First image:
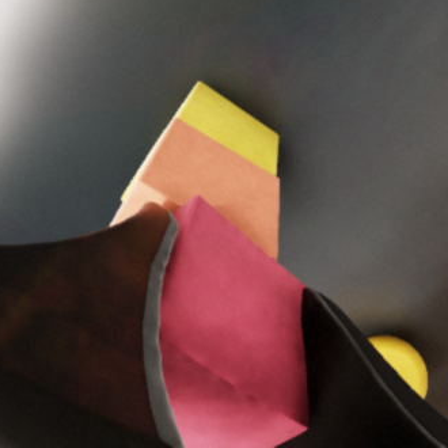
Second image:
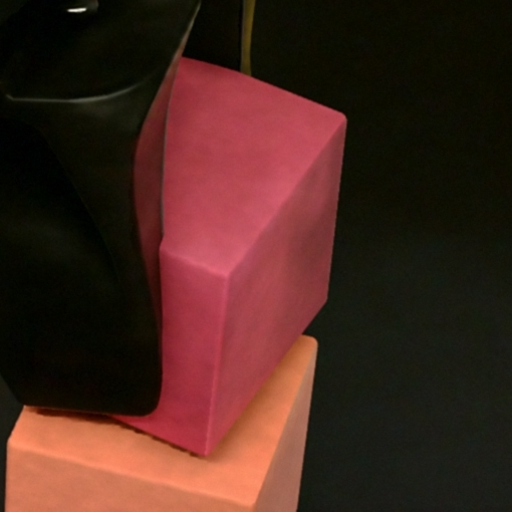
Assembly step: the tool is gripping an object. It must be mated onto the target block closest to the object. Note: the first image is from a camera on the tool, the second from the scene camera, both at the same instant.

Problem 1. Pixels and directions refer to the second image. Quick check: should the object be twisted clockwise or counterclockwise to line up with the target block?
counterclockwise
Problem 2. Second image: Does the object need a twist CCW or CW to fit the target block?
It needs a 13° twist CCW.
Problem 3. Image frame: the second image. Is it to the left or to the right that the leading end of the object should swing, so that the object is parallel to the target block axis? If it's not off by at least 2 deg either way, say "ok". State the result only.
ok
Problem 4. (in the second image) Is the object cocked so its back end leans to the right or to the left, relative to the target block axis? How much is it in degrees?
left, 1 deg
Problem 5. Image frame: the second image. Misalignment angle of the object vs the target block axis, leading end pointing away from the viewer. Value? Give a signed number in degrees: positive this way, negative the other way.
0
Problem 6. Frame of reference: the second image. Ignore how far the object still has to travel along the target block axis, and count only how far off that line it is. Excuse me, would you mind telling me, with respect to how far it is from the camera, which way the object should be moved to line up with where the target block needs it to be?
Nearer the camera
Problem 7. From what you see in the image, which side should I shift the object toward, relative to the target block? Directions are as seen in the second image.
The right
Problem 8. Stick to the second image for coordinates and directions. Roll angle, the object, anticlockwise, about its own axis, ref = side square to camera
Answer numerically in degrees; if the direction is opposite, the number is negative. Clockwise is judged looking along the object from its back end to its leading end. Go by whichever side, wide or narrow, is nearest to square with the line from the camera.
-26
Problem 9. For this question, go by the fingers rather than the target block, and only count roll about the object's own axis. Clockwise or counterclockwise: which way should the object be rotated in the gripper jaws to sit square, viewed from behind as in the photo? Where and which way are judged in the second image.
Counterclockwise
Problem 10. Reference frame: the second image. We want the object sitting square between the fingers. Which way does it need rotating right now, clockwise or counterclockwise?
It needs rotating counterclockwise, by 12°.
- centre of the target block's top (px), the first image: (172, 271)
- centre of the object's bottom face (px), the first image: (206, 286)
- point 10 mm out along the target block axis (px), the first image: (161, 301)
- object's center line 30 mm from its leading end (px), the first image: (178, 398)
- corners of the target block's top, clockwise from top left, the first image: (137, 178), (280, 260), (200, 339), (80, 275)
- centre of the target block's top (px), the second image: (166, 388)
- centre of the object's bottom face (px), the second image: (159, 333)
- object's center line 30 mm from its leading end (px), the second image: (170, 172)
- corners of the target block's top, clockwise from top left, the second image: (81, 276), (321, 335), (256, 507), (4, 443)
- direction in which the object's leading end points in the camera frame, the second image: [-0.06, 0.74, 0.67]
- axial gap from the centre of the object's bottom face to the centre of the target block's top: 2.5 mm
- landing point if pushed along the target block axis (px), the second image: (158, 346)
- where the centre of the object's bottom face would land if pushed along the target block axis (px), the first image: (207, 278)
